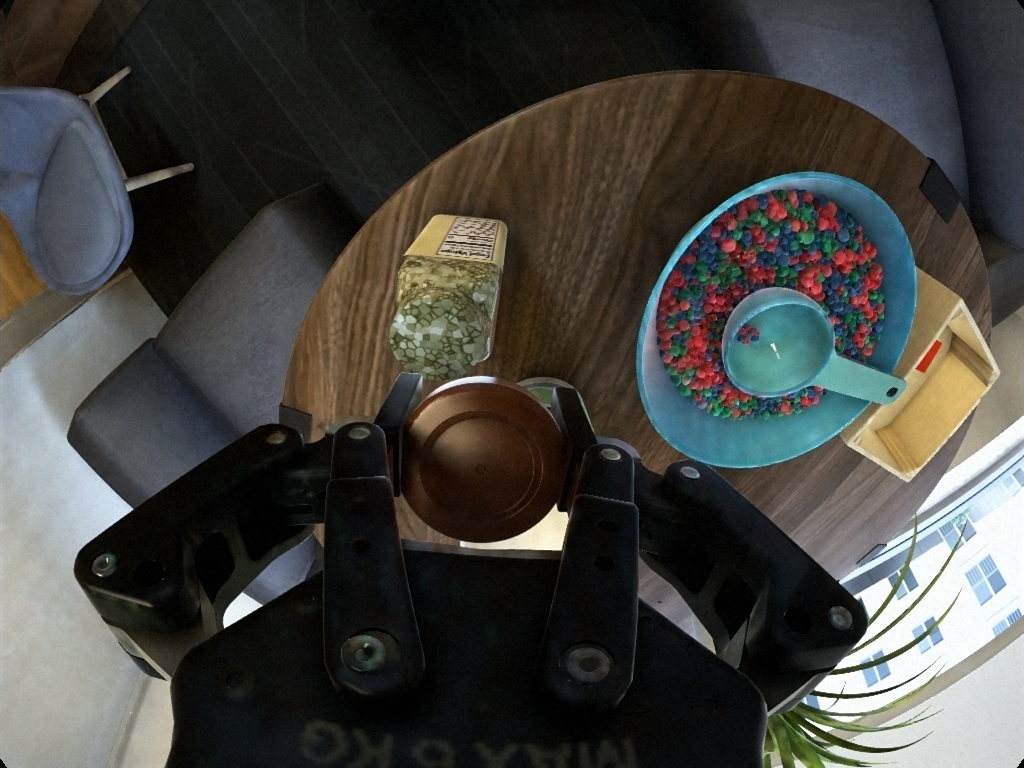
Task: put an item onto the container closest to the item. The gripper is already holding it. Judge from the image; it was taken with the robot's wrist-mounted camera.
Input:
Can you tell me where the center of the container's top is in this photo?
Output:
[434, 343]
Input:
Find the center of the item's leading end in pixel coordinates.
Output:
[482, 455]
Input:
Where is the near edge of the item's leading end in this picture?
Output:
[502, 377]
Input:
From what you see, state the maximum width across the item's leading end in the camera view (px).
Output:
159
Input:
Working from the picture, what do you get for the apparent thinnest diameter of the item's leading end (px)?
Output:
149
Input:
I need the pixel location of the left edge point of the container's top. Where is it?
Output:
[384, 333]
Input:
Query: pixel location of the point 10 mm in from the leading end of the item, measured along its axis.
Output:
[481, 467]
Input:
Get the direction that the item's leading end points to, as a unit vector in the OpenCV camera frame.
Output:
[-0.04, -0.16, 0.99]
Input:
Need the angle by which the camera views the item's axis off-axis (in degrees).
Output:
18.9
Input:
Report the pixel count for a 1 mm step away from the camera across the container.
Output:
2.4
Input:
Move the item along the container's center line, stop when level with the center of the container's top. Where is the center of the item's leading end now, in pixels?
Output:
[491, 365]
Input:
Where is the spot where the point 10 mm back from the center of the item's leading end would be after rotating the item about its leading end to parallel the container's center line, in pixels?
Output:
[479, 482]
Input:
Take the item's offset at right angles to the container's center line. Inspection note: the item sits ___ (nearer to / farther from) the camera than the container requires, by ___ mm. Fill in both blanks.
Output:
Farther from, 3.7 mm
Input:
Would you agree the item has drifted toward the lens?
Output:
No
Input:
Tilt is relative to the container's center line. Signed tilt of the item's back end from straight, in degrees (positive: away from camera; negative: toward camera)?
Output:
-26.4°
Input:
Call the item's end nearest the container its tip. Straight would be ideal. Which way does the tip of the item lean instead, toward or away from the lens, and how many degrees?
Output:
Away from the lens, 26.4°
